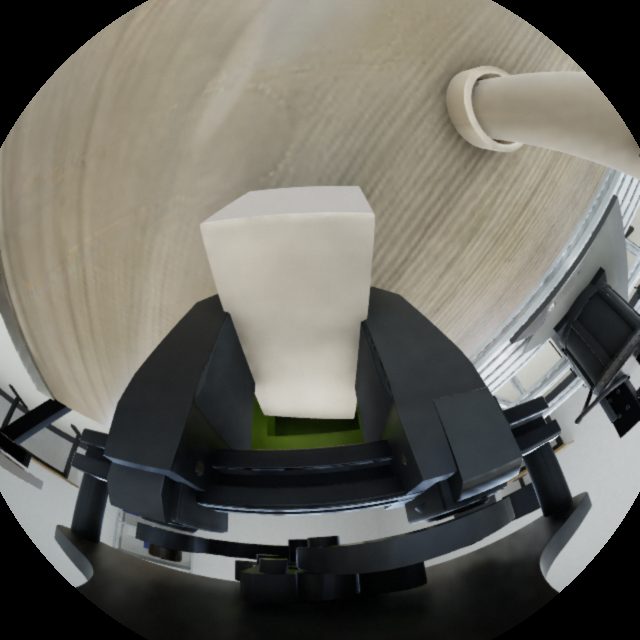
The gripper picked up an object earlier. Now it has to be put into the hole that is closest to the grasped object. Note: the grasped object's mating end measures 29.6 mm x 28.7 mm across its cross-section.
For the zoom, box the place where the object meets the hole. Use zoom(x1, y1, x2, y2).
zoom(150, 110, 490, 450)
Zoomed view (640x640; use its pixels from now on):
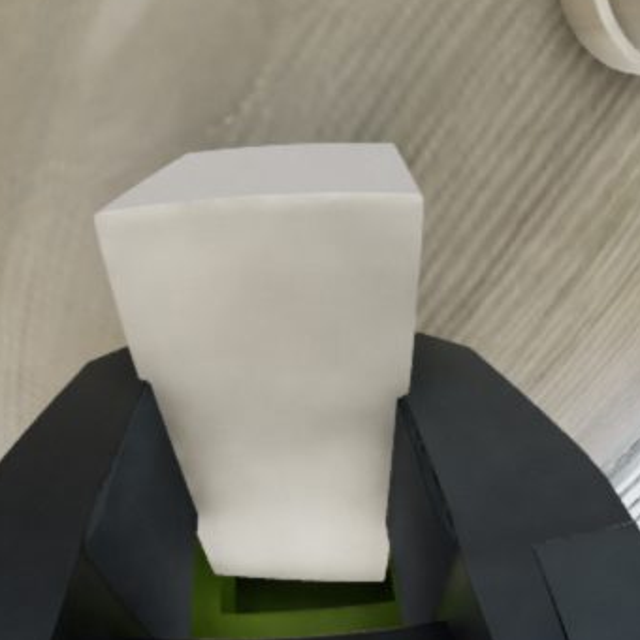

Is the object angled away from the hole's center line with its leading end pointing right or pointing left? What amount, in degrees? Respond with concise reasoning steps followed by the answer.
Leading end at (304, 517)
50 mm back along its center line: (279, 267)
If it were straight, that would be at (283, 266)
The difference has a component of 3.8 px left
At about 8.21 px/mm, that's 3.8 / 8.21 = 0.5 mm
Its tail end leans asin(0.5 / 50) = 1° that way, so its leading end points right
Final answer: Right, 1 degree

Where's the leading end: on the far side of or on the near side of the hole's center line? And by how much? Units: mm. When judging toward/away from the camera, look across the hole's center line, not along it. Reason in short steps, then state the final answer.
Leading end at (304, 517), hole at (309, 533)
Gap along the axis ≈ 0.9 mm
Pushed straight in, it lands at (304, 519)
Its miss has a component of 14.4 px to the far side
Scale that way ≈ 4.27 px/mm
Offset = 14.4 / 4.27 = 3.4 mm
Final answer: Far side, 3.4 mm

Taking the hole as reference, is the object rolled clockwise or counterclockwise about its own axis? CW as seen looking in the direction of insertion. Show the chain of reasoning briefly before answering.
Across its leading end, its midline runs from (228, 513) to (382, 518)
Matched to the hole, that would run from (227, 522) to (381, 509)
So it's rolled about 8° clockwise
Final answer: Clockwise

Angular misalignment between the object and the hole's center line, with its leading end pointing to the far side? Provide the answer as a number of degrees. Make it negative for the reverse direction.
0

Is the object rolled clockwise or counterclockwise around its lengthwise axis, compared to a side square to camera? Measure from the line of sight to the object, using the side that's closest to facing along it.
Clockwise

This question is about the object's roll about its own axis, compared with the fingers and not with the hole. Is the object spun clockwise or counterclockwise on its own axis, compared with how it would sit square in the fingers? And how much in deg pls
Clockwise, 7 degrees

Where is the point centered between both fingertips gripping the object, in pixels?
(284, 400)

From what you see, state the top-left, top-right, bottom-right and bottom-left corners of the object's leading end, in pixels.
(241, 460), (380, 462), (384, 585), (214, 577)

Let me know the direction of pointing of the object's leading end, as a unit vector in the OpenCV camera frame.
[0.04, 0.77, 0.63]

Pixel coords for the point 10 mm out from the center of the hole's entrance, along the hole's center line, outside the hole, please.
(306, 501)

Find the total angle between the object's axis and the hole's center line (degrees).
1 degree
